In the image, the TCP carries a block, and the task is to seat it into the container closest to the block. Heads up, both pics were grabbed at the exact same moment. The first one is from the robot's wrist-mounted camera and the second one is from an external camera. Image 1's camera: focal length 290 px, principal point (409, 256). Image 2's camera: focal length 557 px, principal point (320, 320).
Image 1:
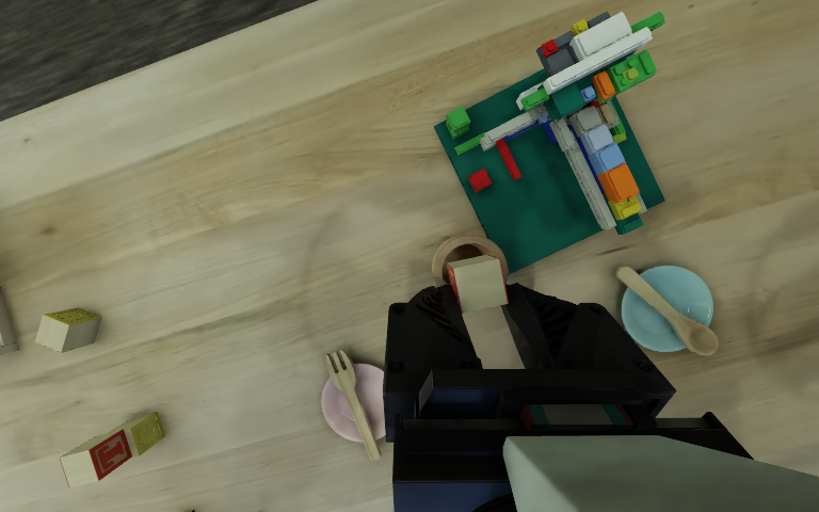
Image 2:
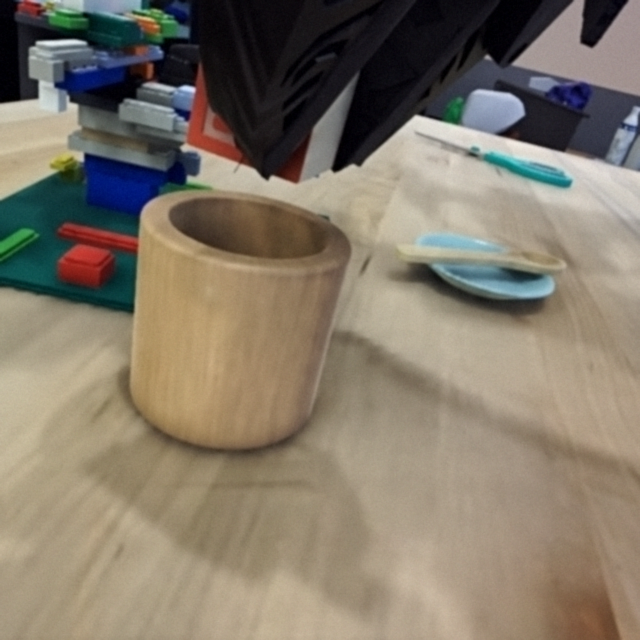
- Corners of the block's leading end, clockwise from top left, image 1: (446, 263), (487, 254), (495, 293), (454, 302)
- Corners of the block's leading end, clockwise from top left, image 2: (185, 144), (238, 135), (332, 169), (297, 184)
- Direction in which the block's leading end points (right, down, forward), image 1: [0.00, -0.09, 1.00]

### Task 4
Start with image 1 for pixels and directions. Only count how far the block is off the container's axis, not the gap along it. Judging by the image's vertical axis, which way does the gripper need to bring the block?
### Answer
Up

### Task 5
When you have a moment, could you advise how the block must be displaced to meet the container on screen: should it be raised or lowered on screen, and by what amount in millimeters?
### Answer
Raised, 3 mm

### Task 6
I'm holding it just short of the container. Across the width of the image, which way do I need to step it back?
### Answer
To the right.

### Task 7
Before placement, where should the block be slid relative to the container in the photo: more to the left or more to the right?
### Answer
It should be slid more to the right.
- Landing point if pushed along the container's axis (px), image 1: (467, 275)
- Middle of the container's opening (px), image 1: (470, 271)
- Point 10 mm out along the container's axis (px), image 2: (256, 189)

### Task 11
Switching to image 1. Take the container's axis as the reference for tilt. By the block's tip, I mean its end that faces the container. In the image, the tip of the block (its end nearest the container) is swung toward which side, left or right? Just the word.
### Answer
left

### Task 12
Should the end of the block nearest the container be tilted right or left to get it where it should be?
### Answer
right
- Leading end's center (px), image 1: (470, 278)
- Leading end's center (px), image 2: (264, 157)
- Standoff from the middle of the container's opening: 20 mm
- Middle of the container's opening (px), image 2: (250, 224)
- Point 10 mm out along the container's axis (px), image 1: (472, 273)
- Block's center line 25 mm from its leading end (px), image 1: (479, 285)

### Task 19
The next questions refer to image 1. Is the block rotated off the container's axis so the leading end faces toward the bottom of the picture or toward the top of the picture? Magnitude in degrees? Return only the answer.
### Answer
Up, 3°

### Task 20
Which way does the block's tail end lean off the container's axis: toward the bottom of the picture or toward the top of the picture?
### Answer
Down
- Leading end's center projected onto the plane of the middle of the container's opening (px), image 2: (252, 229)
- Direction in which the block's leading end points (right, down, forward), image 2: [-0.28, 0.86, 0.43]
